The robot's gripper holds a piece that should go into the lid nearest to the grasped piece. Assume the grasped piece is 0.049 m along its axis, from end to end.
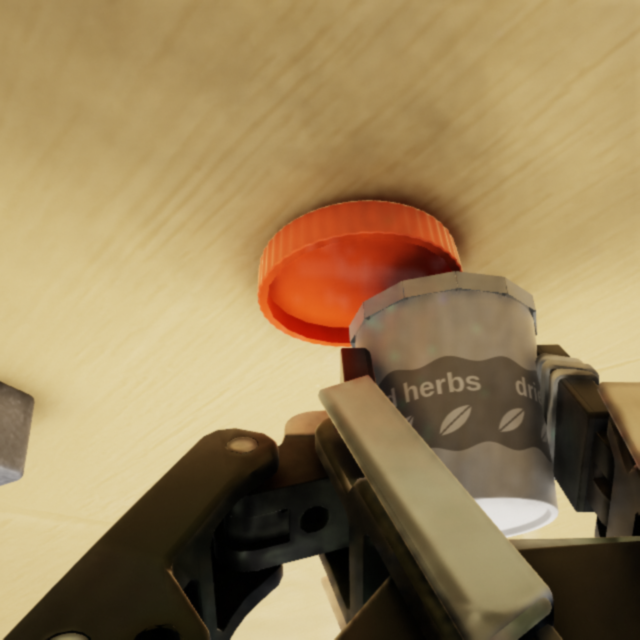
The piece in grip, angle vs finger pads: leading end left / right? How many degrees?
1° left

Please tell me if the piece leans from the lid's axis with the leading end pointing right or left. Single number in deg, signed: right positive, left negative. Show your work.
Leading end at [441, 322]
30 mm back along its center line: [458, 437]
If it were straight, that would be at [461, 436]
The difference has a component of 2.8 px left
At about 4.49 px/mm, that's 2.8 / 4.49 = 0.6 mm
Its tail end leans asin(0.6 / 30) = 1° that way, so its leading end points right
=> 1

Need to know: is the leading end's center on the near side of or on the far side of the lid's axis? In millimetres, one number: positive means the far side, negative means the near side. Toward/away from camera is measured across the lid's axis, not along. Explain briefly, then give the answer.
Leading end at [441, 322], lid at [360, 296]
Gap along the axis ≈ 8.3 mm
Pushed straight in, it lands at [436, 294]
Its miss has a component of 9.4 px to the far side
Scale that way ≈ 2.15 px/mm
Offset = 9.4 / 2.15 = 4.4 mm
=> 4.4

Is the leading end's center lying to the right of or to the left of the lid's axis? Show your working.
Leading end at [441, 322], lid at [360, 296]
Gap along the axis ≈ 8.3 mm
Pushed straight in, it lands at [436, 294]
Its miss has a component of 74.9 px right
Scale that way ≈ 4.0 px/mm
Offset = 74.9 / 4.0 = 18.7 mm
=> right
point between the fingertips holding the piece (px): [446, 382]
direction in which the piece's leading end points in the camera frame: [-0.04, -0.86, 0.50]
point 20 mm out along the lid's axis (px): [368, 366]
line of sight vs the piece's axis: 61°
